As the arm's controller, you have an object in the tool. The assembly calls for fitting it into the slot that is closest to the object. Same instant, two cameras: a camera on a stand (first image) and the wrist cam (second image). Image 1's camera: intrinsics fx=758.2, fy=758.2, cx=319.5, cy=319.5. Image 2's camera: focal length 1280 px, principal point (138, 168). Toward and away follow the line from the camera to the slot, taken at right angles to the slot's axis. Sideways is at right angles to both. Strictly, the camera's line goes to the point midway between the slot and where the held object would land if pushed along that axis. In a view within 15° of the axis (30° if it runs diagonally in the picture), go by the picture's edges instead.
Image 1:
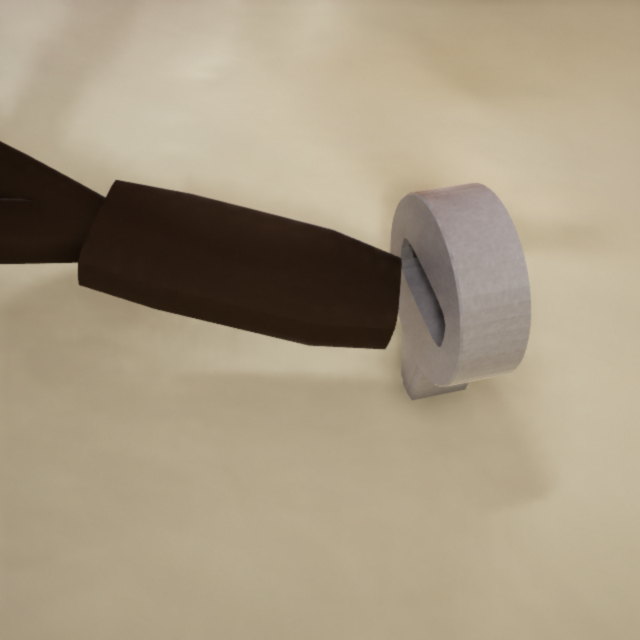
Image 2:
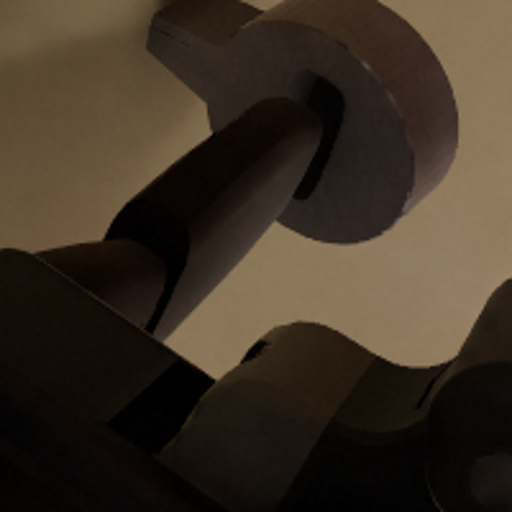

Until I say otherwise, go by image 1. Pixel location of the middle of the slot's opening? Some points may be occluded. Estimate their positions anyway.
(421, 290)
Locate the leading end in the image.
(394, 302)
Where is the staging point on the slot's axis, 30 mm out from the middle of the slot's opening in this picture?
(316, 309)
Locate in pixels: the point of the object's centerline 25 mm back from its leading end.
(305, 282)
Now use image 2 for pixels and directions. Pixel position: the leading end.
(275, 158)
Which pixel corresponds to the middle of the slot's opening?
(302, 137)
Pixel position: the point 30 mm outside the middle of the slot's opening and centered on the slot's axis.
(218, 202)
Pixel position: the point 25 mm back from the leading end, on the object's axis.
(236, 195)
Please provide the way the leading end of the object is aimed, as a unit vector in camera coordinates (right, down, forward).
[0.40, -0.30, 0.87]
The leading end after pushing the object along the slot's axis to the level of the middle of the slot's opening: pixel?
(298, 141)
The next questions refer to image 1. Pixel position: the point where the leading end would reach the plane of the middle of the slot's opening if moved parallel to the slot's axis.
(423, 297)
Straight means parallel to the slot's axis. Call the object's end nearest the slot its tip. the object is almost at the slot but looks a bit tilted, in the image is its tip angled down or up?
its tip is angled down.
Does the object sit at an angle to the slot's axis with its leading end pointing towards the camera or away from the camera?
Towards
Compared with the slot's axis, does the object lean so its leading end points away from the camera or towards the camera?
Towards
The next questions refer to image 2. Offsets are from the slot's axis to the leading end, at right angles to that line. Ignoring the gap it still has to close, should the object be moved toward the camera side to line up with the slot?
Yes
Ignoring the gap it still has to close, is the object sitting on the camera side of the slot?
No
